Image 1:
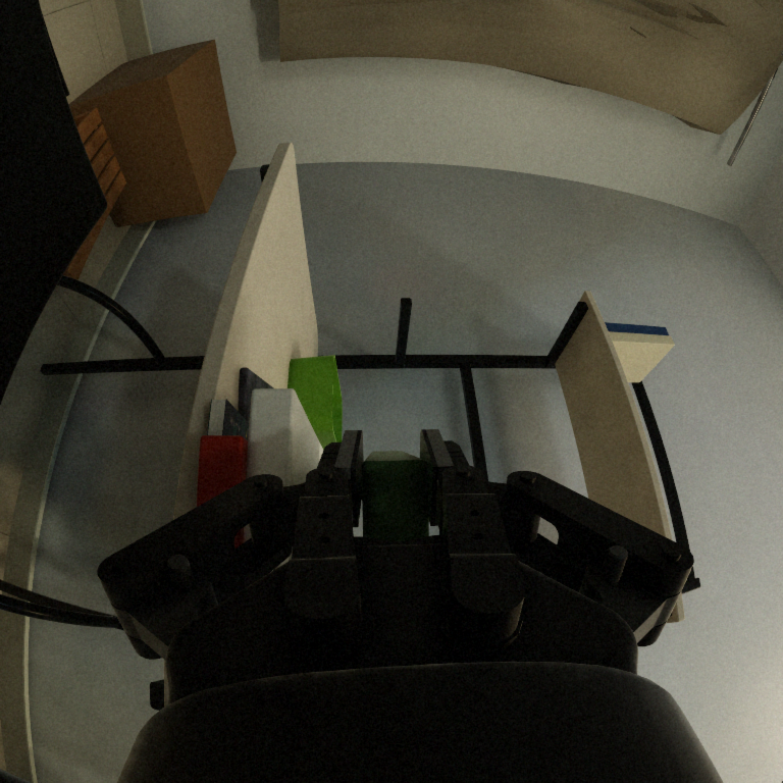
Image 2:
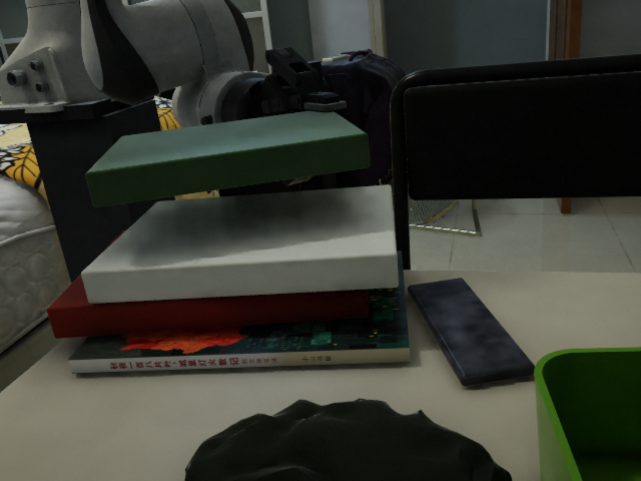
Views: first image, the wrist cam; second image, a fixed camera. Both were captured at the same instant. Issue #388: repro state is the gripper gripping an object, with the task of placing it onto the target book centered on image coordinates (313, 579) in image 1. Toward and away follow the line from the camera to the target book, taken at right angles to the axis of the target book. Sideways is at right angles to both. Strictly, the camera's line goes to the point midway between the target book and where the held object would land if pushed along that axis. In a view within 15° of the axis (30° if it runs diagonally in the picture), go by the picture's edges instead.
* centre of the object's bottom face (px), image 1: (371, 615)
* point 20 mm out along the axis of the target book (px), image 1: (345, 579)
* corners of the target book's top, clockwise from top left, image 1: (295, 387), (325, 451), (329, 685), (303, 776)
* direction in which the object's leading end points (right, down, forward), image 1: [-1.00, 0.01, -0.03]
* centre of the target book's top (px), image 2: (254, 222)
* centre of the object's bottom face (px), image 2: (233, 164)
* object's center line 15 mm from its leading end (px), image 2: (230, 145)
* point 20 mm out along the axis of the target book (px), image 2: (251, 196)
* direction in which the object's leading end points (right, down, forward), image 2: [0.11, 0.93, 0.34]
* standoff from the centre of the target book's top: 35.7 mm
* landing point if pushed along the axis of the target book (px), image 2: (240, 209)
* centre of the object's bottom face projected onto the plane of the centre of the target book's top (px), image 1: (305, 614)

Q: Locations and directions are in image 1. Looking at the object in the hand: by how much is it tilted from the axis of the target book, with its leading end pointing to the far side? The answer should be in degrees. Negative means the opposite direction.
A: 1

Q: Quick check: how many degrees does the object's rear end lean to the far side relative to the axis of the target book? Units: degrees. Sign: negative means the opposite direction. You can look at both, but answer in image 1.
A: -1

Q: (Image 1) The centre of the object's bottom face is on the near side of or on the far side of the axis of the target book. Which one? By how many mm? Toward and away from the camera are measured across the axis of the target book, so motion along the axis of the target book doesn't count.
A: 29.9 mm to the near side

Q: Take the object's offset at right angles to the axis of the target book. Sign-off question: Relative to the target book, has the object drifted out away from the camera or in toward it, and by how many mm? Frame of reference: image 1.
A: In toward the camera, 29.9 mm

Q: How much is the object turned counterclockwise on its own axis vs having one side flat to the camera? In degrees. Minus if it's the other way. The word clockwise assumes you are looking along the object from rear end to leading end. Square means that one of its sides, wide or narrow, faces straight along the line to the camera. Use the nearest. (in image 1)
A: 25

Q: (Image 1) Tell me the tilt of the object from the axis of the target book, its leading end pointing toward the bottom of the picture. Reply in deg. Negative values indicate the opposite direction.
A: -1

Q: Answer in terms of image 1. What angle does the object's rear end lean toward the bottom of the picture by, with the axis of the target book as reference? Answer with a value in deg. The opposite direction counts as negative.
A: 1

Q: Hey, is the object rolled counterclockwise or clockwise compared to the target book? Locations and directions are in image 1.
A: counterclockwise

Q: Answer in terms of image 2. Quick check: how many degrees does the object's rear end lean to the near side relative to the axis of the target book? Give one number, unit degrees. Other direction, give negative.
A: -2

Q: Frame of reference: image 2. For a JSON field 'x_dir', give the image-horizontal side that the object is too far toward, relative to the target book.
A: left

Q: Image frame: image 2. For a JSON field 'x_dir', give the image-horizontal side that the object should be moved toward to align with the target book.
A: right
